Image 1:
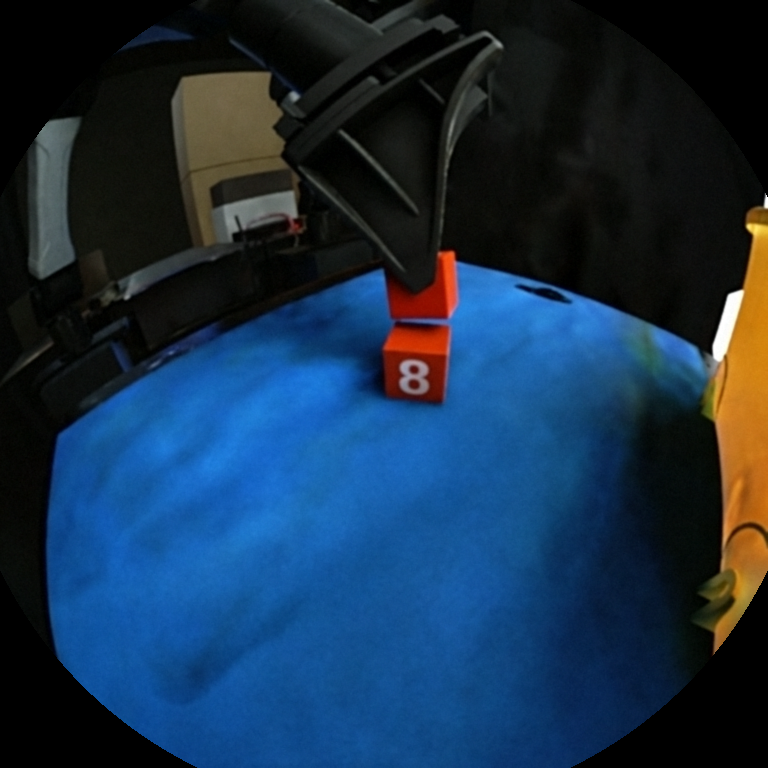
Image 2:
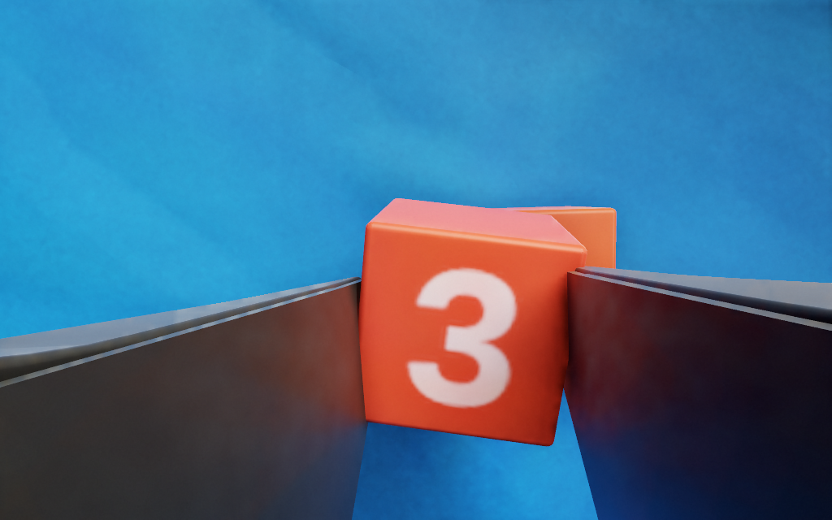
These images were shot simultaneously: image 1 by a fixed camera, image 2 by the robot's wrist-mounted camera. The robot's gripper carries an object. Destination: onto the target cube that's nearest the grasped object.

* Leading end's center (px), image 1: [426, 311]
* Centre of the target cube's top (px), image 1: [418, 335]
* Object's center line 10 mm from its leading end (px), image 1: [424, 292]
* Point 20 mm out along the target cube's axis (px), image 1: [418, 296]
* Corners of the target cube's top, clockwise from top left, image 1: [394, 320], [450, 324], [447, 353], [381, 348]
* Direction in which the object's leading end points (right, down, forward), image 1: [0.14, 0.86, 0.48]
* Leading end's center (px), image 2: [463, 283]
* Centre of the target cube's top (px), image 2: [544, 283]
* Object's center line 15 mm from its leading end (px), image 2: [462, 307]
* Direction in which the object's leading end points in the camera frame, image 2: [0.09, -0.22, 0.97]
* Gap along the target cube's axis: 5.5 mm
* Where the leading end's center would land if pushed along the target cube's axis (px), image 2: [459, 279]
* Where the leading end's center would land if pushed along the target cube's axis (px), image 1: [426, 320]
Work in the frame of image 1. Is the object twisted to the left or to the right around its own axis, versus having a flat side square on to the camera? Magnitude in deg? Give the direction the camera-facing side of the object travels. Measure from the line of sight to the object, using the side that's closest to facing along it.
16° left
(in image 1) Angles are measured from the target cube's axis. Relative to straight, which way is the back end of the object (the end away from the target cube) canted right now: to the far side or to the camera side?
Far side
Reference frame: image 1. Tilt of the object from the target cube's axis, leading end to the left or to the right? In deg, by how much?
5° right
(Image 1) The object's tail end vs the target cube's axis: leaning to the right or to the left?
Left
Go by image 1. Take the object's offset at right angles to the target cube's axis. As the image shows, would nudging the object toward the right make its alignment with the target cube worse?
Yes
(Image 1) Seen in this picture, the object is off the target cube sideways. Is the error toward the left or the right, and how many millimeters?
Toward the right, 3.6 mm
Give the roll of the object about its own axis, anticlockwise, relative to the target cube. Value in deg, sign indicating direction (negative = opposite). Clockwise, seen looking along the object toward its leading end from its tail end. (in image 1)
-7
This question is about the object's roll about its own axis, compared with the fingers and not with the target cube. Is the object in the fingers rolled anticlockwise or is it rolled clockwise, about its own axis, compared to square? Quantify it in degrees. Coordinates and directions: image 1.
10° clockwise
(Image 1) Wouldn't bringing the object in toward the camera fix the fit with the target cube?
Yes
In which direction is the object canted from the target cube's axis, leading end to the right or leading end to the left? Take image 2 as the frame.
Right
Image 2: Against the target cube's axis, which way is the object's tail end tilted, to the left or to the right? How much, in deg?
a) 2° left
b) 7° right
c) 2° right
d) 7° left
d
